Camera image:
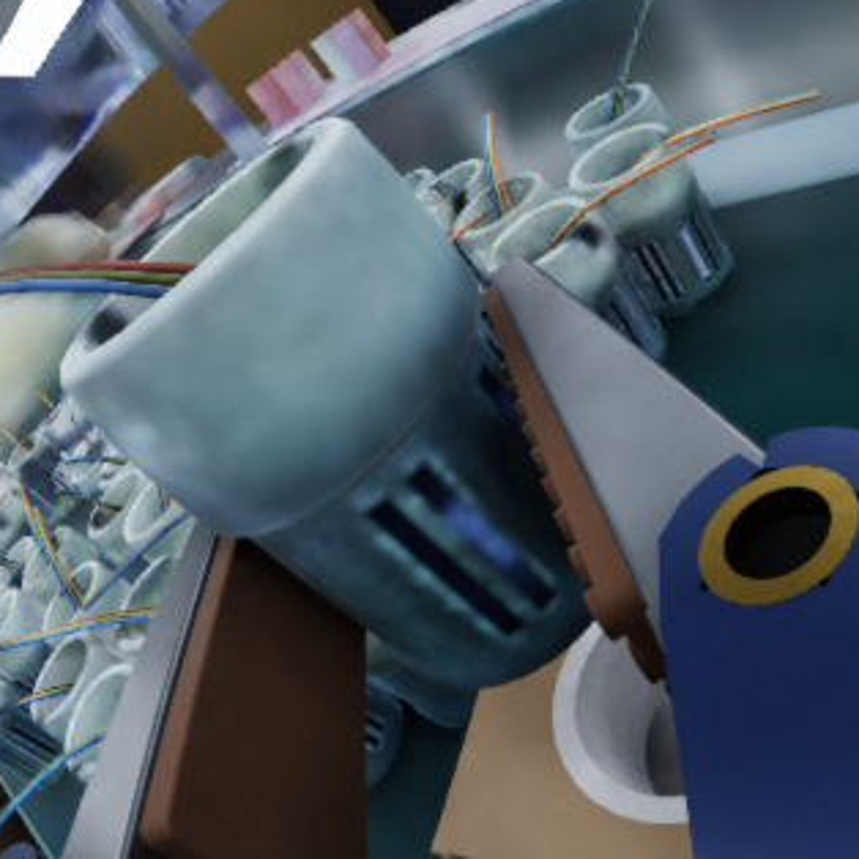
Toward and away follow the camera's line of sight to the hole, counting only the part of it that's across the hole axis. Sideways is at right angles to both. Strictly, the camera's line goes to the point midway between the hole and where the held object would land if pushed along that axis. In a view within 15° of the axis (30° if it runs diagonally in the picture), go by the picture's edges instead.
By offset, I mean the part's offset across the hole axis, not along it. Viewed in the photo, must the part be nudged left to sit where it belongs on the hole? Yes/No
No
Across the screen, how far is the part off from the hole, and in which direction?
4.9 mm to the left
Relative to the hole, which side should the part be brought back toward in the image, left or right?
Right
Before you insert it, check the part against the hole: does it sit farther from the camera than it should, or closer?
Farther
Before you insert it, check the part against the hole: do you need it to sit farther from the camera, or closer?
Closer
